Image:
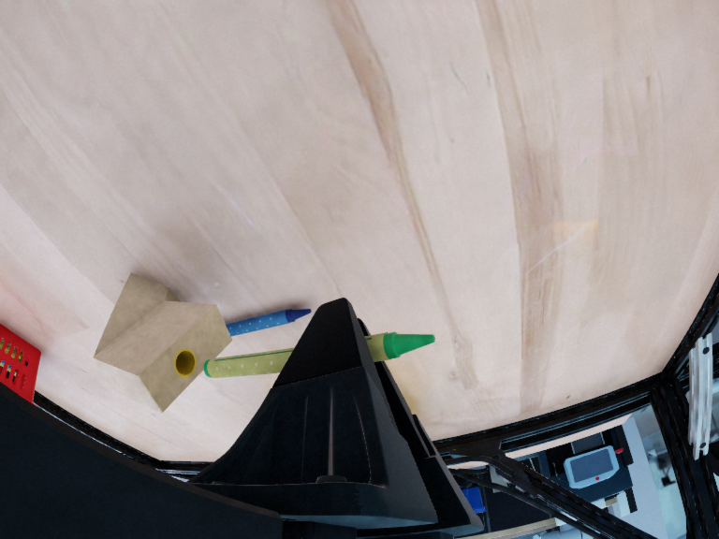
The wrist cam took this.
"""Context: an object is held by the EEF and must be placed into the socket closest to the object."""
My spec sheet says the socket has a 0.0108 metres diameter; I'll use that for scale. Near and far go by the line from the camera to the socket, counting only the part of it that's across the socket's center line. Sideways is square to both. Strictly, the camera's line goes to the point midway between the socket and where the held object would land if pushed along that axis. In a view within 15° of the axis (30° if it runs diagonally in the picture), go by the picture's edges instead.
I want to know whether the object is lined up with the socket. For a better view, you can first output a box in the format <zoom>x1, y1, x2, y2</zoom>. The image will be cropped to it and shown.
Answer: <zoom>140, 290, 280, 430</zoom>
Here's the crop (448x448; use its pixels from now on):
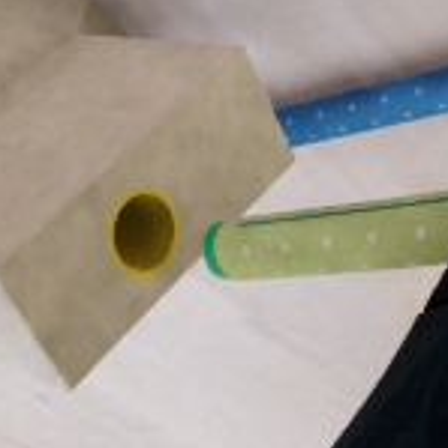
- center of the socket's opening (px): [144, 232]
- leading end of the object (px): [223, 250]
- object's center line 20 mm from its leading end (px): [332, 240]
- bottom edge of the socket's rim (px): [137, 271]
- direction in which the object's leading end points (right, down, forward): [-0.88, 0.23, 0.41]
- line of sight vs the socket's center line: 39°
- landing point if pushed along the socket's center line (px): [144, 231]
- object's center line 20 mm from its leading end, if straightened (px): [338, 275]
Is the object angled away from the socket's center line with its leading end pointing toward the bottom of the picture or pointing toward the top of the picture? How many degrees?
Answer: 11° down
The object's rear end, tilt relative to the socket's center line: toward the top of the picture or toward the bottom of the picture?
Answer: up
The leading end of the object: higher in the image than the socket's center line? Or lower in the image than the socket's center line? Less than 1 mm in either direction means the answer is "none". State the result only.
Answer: none
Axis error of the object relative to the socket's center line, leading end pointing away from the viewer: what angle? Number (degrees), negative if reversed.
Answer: 4
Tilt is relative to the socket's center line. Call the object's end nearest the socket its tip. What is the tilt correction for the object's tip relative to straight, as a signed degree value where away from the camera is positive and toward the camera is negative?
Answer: -4°
